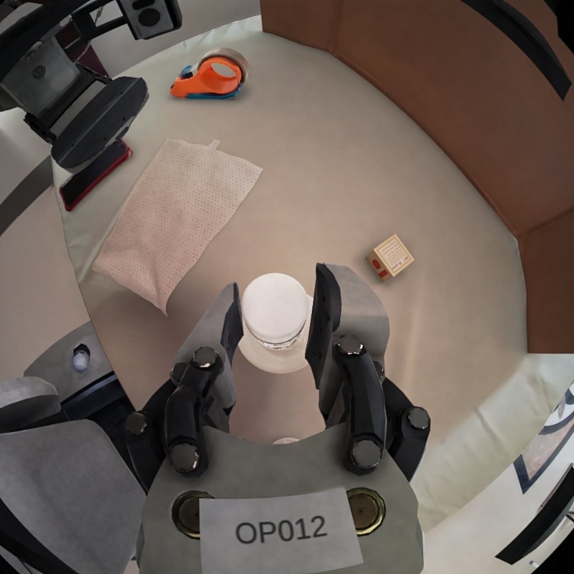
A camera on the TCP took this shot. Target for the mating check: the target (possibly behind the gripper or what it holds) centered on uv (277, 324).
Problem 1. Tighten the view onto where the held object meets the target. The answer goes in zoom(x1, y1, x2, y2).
zoom(200, 250, 330, 380)
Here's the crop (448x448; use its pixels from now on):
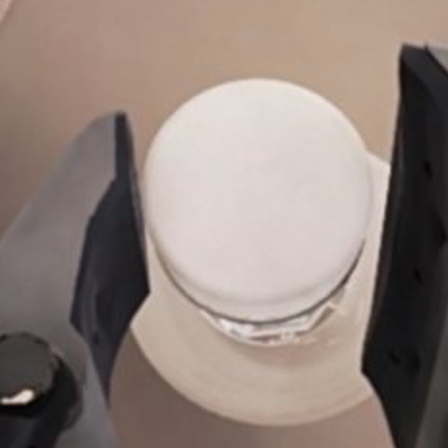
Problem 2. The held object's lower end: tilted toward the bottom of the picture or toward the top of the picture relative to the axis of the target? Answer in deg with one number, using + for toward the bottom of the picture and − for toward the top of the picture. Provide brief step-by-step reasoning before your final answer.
Lower end at (258, 219)
20 mm back along its center line: (255, 186)
If it were straight, that would be at (254, 206)
The difference has a component of 20.2 px toward the top of the picture
At about 7.69 px/mm, that's 20.2 / 7.69 = 2.6 mm
Its upper end leans asin(2.6 / 20) = 7° that way, so its lower end points toward the bottom of the picture
Answer: 7
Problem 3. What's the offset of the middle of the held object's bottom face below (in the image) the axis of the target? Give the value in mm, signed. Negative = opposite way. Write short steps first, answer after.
Lower end at (258, 219), target at (266, 255)
Gap along the axis ≈ 6.5 mm
Pushed straight on, it lands at (260, 222)
Its miss has a component of 33.3 px toward the top of the picture
Scale that way ≈ 6.38 px/mm
Offset = 33.3 / 6.38 = 5.2 mm
Answer: -5.2
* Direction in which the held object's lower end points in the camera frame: [-0.02, 0.30, 0.95]
